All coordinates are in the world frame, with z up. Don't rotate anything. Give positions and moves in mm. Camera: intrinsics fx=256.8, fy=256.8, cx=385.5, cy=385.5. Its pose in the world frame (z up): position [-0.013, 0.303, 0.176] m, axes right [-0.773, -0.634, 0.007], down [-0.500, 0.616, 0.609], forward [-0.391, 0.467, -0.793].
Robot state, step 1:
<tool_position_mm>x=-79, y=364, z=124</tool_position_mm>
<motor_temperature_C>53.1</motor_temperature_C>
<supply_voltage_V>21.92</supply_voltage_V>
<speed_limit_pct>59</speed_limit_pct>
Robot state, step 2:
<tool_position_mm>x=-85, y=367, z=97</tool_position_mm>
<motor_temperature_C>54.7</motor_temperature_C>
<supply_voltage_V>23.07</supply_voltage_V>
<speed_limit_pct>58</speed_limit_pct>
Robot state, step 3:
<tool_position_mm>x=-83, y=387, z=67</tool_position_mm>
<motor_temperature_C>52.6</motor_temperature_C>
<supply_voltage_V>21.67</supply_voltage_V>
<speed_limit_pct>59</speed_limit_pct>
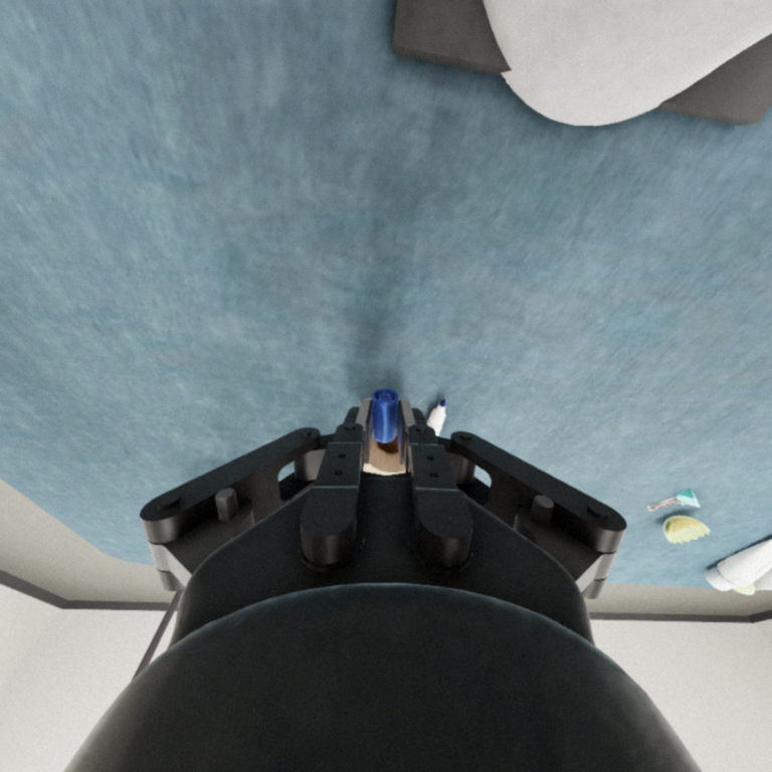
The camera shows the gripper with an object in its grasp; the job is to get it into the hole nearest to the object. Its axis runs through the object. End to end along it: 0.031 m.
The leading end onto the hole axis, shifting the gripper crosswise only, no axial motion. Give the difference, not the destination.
x=-5, y=-3, z=0
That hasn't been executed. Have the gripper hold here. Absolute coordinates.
x=-83, y=387, z=67
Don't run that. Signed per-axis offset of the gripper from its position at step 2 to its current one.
x=2, y=20, z=-30
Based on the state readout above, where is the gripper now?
x=-83, y=387, z=67
